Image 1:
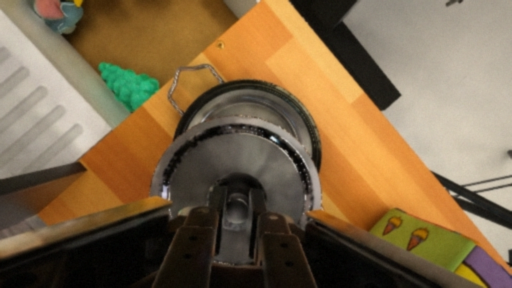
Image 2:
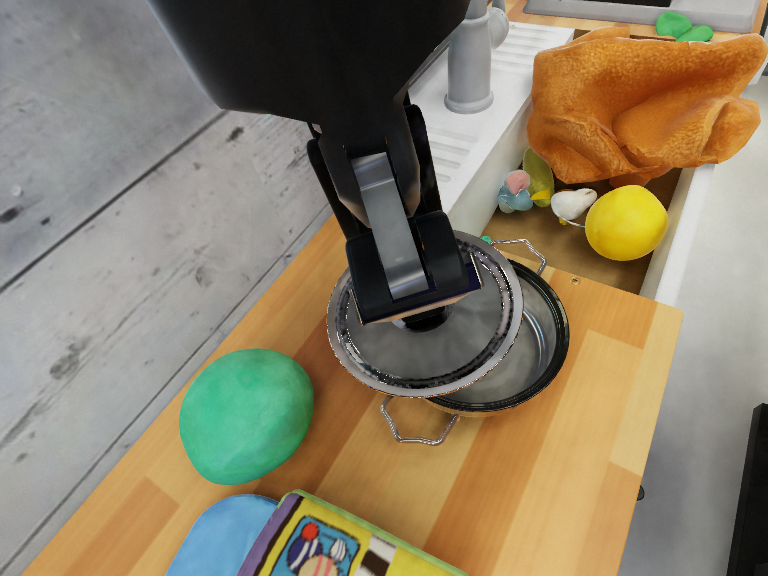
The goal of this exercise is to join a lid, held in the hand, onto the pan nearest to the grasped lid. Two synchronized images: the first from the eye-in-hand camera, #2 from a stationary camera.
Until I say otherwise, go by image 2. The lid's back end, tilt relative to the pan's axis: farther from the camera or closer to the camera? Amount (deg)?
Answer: Closer, 1 deg
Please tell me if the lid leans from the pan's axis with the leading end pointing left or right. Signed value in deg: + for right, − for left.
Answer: +5
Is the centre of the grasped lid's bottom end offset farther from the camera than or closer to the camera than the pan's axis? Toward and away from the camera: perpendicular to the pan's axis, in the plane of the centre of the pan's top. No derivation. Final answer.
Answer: Closer
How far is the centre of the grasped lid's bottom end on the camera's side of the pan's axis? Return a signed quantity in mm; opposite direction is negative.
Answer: +1
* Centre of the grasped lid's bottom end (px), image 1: (237, 199)
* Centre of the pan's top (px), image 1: (248, 154)
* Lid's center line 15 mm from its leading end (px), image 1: (237, 208)
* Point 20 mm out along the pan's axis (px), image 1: (249, 157)
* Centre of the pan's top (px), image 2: (471, 321)
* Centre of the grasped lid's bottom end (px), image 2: (421, 306)
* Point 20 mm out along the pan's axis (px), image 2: (472, 301)
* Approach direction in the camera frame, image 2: [0.14, 0.58, 0.80]
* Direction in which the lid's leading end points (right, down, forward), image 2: [0.23, 0.56, 0.79]
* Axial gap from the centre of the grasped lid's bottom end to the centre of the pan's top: 20 mm
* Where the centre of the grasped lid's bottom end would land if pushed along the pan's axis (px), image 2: (423, 325)
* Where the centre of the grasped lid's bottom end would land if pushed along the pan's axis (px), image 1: (237, 192)
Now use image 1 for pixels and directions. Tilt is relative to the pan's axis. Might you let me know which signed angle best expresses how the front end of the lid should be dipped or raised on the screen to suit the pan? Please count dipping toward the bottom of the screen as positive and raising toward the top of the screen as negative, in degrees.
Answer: +5°
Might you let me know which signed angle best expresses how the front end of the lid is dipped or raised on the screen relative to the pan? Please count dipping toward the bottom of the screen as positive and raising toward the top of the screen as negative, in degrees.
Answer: -5°
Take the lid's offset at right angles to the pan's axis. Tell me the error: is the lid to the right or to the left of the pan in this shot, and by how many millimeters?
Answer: To the left, 8 millimeters
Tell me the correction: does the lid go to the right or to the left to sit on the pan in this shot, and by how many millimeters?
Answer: To the right, 8 millimeters
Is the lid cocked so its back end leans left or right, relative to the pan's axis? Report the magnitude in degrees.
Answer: Left, 1 deg
